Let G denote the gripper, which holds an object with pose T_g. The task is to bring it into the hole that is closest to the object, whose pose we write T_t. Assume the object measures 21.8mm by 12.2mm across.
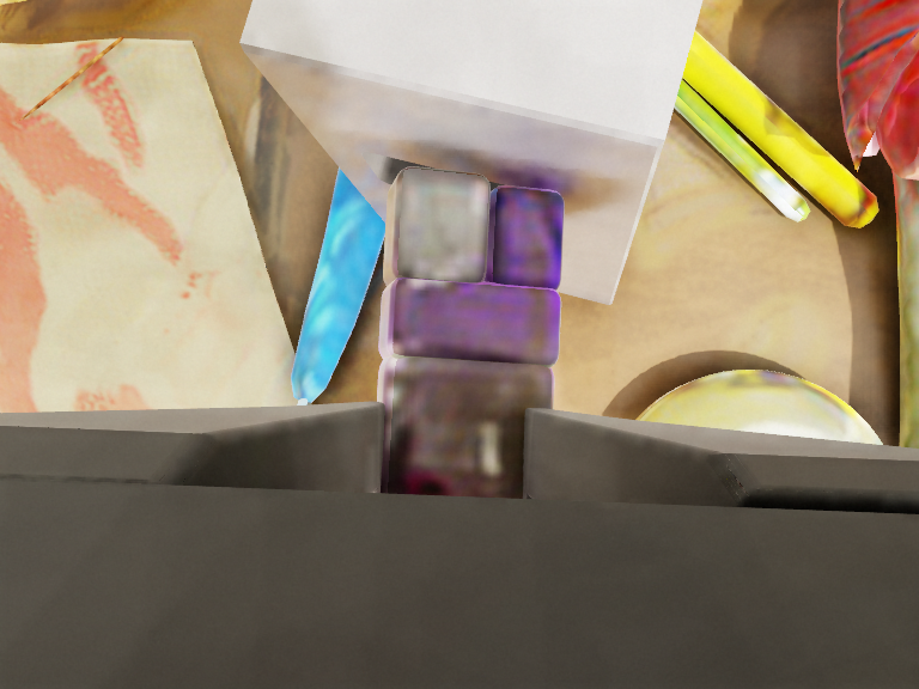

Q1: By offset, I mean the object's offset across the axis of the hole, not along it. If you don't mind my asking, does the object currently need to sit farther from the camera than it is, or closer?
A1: farther
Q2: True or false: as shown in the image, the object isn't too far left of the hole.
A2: True
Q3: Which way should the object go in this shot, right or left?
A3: It should go left.
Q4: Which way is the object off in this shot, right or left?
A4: It's off to the right.
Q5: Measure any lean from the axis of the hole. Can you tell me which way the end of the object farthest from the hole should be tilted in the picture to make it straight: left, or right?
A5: Left
